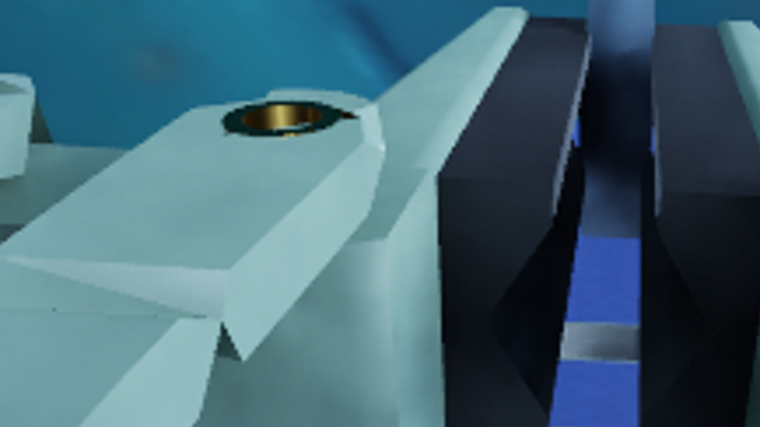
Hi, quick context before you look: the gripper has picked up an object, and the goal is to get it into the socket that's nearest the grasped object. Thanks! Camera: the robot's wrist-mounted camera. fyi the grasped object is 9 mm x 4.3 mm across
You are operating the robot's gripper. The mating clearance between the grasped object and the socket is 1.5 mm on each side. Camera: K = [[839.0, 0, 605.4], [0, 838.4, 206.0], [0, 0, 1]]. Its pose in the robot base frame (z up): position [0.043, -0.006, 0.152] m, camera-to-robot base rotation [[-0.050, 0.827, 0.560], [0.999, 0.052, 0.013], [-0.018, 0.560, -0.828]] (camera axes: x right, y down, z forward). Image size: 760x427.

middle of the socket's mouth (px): (600, 341)
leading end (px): (611, 228)
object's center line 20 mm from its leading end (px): (617, 101)
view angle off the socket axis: 47°
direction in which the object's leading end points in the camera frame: [-0.03, 0.78, 0.63]
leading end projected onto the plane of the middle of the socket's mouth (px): (604, 352)

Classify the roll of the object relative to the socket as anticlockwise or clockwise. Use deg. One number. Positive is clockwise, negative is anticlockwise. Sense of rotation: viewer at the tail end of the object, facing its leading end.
+2

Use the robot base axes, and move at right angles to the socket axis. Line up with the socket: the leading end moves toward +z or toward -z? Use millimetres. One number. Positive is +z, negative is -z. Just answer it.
-2

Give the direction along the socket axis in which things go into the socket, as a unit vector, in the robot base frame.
[1.00, 0.01, 0.00]

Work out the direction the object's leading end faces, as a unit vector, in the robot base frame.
[1.00, 0.02, -0.09]

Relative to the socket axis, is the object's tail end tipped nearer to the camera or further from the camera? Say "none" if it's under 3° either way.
nearer

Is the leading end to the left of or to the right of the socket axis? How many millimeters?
1 mm right

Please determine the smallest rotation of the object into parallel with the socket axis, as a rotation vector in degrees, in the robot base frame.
[0, -5, 0]

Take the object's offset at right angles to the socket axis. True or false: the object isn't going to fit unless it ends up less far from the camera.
False
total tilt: 5°
